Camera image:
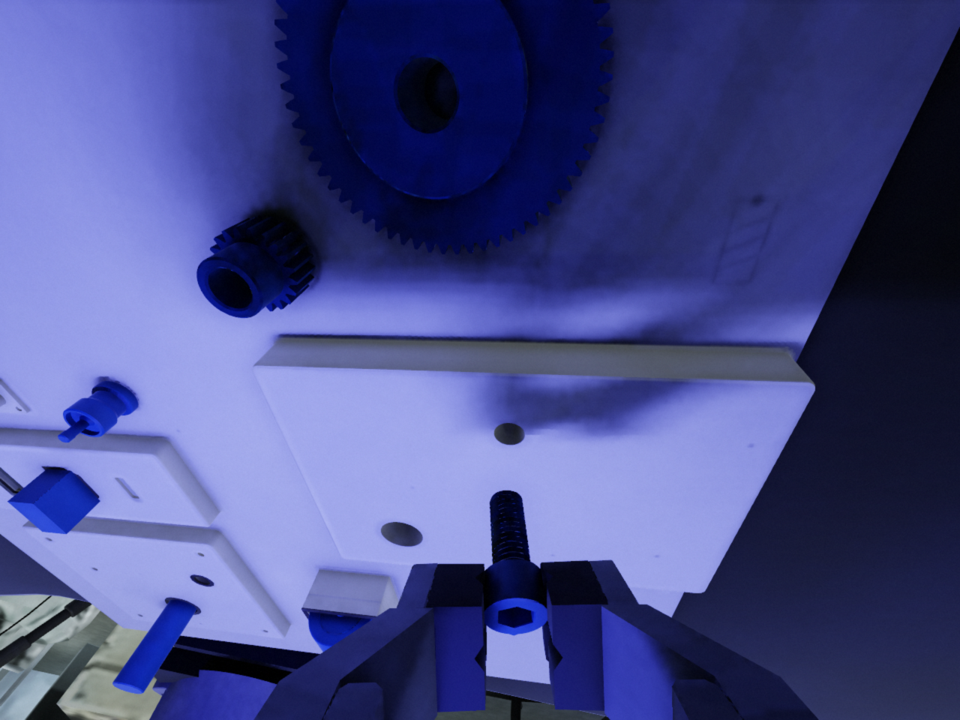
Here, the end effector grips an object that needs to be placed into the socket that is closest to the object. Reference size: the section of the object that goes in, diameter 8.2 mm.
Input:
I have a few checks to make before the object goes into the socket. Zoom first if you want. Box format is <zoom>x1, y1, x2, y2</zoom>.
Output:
<zoom>370, 390, 630, 650</zoom>
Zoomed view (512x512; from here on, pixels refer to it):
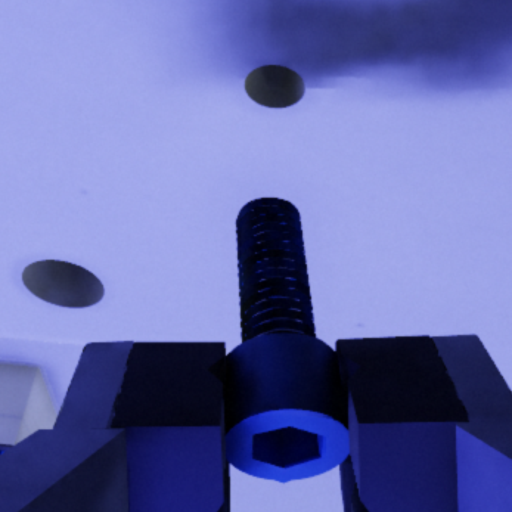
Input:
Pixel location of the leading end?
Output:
(267, 216)
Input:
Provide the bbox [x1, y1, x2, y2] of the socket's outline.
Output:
[245, 65, 304, 108]
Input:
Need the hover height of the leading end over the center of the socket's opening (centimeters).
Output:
2.3
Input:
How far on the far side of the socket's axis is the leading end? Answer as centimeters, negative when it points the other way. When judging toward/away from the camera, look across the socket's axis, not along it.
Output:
0.0
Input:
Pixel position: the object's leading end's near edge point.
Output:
(269, 193)
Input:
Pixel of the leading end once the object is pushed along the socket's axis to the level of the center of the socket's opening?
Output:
(278, 87)
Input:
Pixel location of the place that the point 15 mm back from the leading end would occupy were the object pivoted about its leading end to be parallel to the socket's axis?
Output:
(258, 331)
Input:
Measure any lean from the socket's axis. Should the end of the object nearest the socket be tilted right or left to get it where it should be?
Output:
right
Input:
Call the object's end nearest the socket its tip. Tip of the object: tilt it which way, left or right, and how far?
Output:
7.2° to the right
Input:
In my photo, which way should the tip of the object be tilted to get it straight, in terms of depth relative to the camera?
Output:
Toward the camera
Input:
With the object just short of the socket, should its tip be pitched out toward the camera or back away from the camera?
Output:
Out toward the camera
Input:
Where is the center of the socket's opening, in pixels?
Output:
(274, 87)
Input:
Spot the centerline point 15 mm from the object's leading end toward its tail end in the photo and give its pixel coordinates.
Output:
(276, 324)
